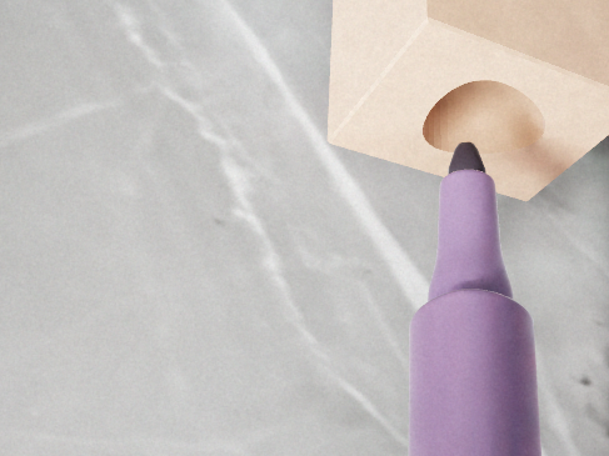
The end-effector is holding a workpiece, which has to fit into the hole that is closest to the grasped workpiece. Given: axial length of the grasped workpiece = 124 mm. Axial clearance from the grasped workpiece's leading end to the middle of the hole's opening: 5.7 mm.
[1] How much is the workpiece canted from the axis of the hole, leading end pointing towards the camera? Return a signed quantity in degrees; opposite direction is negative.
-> 0.4
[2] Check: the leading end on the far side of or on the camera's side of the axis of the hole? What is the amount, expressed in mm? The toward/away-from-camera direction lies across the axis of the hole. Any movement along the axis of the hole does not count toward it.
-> camera's side, 3.8 mm
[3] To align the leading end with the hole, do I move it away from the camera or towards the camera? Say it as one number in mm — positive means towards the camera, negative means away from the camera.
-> -3.8
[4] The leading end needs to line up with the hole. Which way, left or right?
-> right
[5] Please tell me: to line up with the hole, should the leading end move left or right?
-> right
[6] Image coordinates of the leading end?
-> [466, 140]
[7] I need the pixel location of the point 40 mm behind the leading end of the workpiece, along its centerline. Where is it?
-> [474, 424]
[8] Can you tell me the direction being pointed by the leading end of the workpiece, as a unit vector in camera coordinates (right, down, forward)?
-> [-0.02, -0.88, 0.48]
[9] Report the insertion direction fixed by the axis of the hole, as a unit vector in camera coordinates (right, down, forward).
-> [-0.04, -0.88, 0.48]
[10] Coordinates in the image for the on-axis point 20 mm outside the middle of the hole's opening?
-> [490, 244]
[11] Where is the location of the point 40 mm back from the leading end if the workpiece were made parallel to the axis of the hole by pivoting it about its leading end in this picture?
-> [479, 423]
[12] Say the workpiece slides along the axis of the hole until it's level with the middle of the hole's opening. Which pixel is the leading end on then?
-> [465, 106]
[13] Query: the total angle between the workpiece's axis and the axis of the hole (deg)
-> 0.9°
